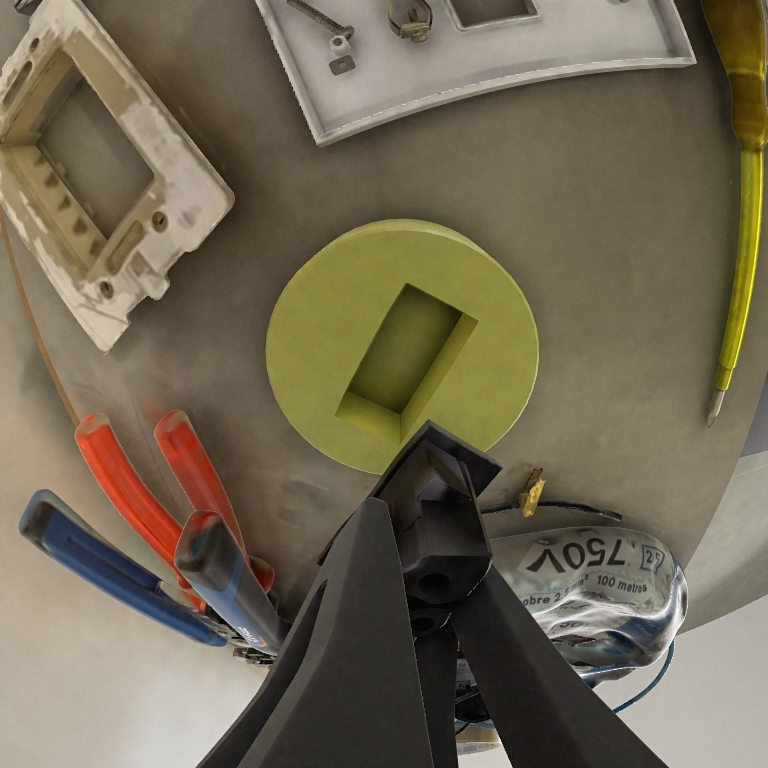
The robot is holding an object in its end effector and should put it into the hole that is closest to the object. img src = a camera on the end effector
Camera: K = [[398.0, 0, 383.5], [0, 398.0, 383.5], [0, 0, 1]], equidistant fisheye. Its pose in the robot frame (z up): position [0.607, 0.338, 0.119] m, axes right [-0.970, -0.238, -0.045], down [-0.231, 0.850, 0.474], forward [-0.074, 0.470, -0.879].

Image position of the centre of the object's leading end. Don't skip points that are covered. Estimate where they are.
(403, 514)
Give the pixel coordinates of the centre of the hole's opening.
(402, 371)
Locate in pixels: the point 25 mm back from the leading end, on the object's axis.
(419, 612)
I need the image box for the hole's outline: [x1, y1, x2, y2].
[332, 281, 480, 444]
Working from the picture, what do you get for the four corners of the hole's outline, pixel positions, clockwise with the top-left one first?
(403, 281), (480, 321), (400, 444), (332, 415)
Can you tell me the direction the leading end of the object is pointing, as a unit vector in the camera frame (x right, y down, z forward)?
[-0.06, -0.35, 0.93]
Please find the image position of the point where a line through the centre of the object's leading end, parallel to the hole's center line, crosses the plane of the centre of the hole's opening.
(404, 414)
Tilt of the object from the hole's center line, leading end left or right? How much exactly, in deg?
left, 6°
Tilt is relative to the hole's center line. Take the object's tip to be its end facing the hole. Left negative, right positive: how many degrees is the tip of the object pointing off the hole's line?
-6°
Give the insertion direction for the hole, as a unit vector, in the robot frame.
[0.00, 0.00, -1.00]
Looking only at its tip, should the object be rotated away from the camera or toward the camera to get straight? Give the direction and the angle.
Toward the camera, 8°
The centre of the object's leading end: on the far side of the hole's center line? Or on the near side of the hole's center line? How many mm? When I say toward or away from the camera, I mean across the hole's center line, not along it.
far side, 13.5 mm
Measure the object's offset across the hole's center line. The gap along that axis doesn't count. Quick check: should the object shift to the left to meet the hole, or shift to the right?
It should shift to the left.
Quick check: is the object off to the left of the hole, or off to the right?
It's off to the right.
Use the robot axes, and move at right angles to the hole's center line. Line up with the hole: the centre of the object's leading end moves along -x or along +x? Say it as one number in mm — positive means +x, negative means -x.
4.2
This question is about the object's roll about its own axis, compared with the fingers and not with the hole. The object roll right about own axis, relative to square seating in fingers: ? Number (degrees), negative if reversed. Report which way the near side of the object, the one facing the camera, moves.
7
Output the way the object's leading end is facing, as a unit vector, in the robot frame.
[0.07, 0.16, -0.99]
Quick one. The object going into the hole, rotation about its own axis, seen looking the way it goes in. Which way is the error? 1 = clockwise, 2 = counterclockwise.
1
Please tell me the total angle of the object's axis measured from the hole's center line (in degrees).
10°
